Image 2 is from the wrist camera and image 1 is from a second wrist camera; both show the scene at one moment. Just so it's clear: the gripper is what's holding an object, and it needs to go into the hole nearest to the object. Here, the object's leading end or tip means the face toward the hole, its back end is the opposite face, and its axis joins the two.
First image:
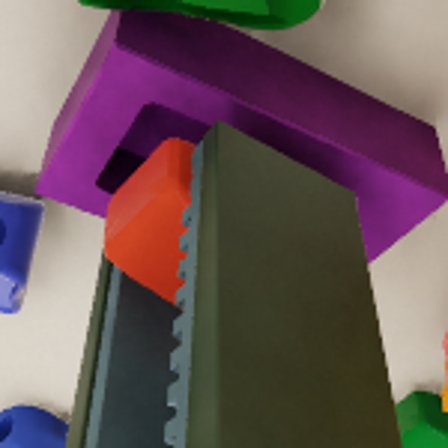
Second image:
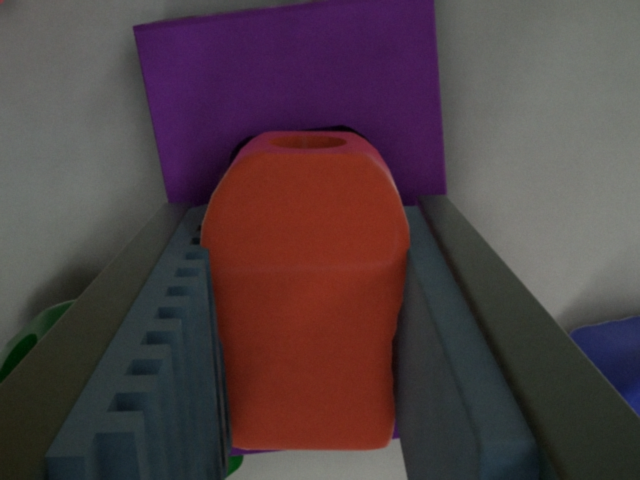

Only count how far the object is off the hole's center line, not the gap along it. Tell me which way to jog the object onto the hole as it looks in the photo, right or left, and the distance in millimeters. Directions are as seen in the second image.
Right, 1 millimeter

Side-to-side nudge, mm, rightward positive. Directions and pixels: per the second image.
1 mm

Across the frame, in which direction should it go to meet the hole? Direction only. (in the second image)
right

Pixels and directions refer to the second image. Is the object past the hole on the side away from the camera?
No

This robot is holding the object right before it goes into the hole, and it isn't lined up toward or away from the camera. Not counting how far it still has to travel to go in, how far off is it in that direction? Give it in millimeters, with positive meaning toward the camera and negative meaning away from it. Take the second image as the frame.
+2 mm

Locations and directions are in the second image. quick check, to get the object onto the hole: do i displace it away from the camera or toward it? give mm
away from the camera, 2 mm

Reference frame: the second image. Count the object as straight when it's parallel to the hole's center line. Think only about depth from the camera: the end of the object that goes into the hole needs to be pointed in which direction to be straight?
Toward the camera

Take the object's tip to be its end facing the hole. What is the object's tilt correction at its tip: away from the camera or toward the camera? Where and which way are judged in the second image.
The tip needs 2° toward the camera.

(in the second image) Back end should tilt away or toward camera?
away

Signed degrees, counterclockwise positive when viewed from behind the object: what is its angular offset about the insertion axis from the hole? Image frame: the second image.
-7
